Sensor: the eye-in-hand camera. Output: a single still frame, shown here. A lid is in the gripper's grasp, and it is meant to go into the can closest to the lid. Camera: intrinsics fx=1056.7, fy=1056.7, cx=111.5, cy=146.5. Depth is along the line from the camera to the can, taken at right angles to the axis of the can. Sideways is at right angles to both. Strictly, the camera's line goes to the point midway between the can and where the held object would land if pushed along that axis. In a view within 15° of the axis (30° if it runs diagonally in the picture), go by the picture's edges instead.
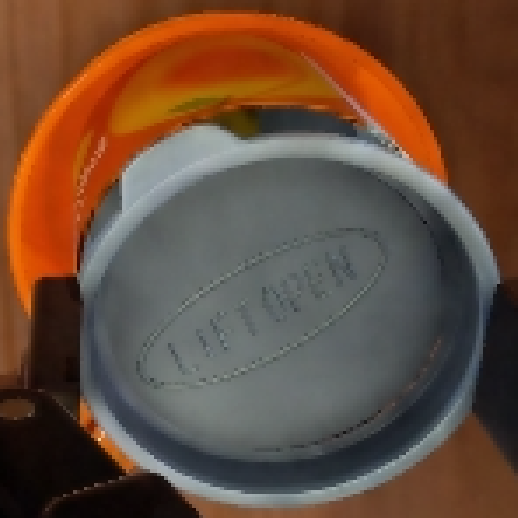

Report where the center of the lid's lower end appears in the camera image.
[275, 306]

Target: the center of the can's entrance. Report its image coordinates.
[261, 277]

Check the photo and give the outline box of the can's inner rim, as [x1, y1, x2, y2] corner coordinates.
[85, 106, 439, 434]

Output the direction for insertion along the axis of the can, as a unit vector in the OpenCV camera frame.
[-0.04, -0.30, 0.95]

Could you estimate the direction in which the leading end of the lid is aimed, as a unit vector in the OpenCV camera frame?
[-0.03, -0.38, 0.92]

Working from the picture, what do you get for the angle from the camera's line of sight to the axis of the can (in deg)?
27°

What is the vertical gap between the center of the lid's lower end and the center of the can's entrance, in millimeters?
12.2 mm

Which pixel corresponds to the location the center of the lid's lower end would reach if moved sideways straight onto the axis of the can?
[274, 309]

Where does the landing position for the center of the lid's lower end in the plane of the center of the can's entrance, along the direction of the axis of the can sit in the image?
[261, 274]

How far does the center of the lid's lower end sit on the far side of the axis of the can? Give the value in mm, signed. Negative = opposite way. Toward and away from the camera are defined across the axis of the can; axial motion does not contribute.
-0.4

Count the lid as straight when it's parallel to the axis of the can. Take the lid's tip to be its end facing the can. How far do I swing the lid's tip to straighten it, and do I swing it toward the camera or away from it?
4°, away from the camera

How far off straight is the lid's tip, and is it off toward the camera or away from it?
4°, toward the camera

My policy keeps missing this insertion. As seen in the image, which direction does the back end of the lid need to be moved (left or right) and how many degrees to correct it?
Right, 3 degrees

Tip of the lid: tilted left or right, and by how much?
Right by 3°

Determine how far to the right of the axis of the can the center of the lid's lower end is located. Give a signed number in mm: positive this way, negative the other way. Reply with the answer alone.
+0.2

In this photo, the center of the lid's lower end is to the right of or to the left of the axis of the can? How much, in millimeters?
Right, 0.2 mm

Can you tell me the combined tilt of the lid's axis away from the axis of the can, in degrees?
5°
